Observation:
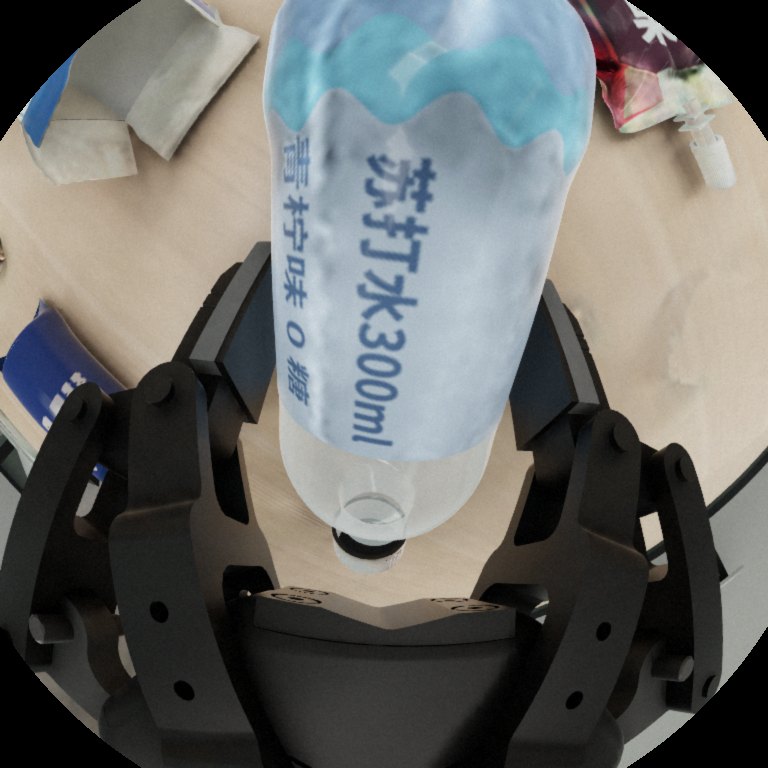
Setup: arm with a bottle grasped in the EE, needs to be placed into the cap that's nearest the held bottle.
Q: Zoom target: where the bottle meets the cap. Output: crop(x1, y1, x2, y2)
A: crop(180, 290, 530, 640)
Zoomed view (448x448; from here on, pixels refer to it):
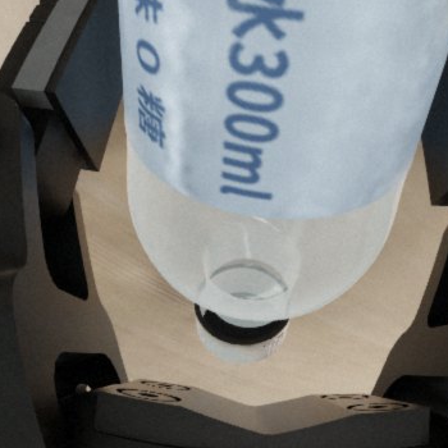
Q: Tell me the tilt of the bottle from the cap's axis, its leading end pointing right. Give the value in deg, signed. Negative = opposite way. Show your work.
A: Leading end at (247, 291)
50 mm back along its center line: (263, 177)
If it were straight, that would be at (254, 170)
The difference has a component of 9.0 px right
At about 4.46 px/mm, that's 9.0 / 4.46 = 2.0 mm
Its back end leans asin(2.0 / 50) = 2° that way, so its leading end points left
Final answer: -2
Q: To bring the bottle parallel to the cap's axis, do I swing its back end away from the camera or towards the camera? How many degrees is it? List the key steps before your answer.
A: If it were straight, the bottle would be seen about 33° from end-on
It's seen about 30° from end-on
Its back end leans 33 - 30 = 3° towards the camera, so its leading end points away from the camera
Final answer: Away, 3 degrees
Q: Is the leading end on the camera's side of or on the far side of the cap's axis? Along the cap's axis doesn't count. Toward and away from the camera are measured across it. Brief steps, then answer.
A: Leading end at (247, 291), cap at (243, 301)
Gap along the axis ≈ 3.3 mm
Pushed straight in, it lands at (247, 296)
Its miss has a component of 5.2 px away from the camera
Scale that way ≈ 2.6 px/mm
Offset = 5.2 / 2.6 = 2.0 mm
Final answer: Far side
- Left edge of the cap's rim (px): (199, 298)
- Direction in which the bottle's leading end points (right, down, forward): [-0.09, 0.81, 0.58]
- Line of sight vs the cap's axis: 31 degrees
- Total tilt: 3 degrees
